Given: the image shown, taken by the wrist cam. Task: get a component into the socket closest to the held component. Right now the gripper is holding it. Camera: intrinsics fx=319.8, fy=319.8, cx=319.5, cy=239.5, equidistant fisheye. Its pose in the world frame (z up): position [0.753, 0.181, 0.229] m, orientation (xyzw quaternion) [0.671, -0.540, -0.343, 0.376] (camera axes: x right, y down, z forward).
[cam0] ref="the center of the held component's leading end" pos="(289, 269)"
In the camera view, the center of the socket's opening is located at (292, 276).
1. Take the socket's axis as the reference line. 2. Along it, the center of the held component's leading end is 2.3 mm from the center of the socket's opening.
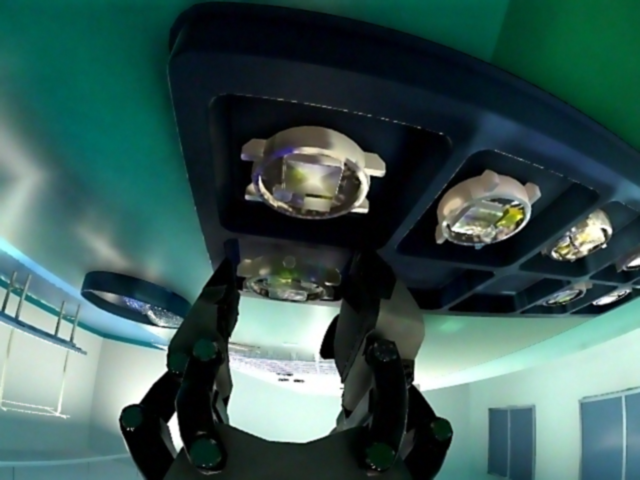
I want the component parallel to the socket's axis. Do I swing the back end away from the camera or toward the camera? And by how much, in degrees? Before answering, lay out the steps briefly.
If it were straight, the component would be seen about 67° from end-on
It's seen about 69° from end-on
Its back end leans 69 - 67 = 2° away from the camera, so its leading end points toward the camera
=> 2° toward
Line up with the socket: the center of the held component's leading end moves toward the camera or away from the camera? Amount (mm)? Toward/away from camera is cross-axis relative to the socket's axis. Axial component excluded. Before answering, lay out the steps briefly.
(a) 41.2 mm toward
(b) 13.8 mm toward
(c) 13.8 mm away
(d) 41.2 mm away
Leading end at (289, 269), socket at (292, 276)
Gap along the axis ≈ 2.3 mm
Pushed straight in, it lands at (290, 264)
Its miss has a component of 11.6 px toward the camera
Scale that way ≈ 0.84 px/mm
Offset = 11.6 / 0.84 = 13.8 mm
=> c
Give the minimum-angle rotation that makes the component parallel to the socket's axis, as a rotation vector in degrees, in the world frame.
[0, 2, 0]
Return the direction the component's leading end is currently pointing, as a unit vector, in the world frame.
[0.03, 0.00, -1.00]
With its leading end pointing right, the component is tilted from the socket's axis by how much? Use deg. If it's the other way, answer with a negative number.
0
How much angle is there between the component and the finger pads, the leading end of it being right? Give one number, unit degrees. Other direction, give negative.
3
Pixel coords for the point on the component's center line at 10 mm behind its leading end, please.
(287, 290)
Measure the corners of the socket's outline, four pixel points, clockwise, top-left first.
(223, 236), (374, 257), (338, 302), (233, 289)
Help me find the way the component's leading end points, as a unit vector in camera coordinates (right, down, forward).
[0.06, -0.89, 0.45]
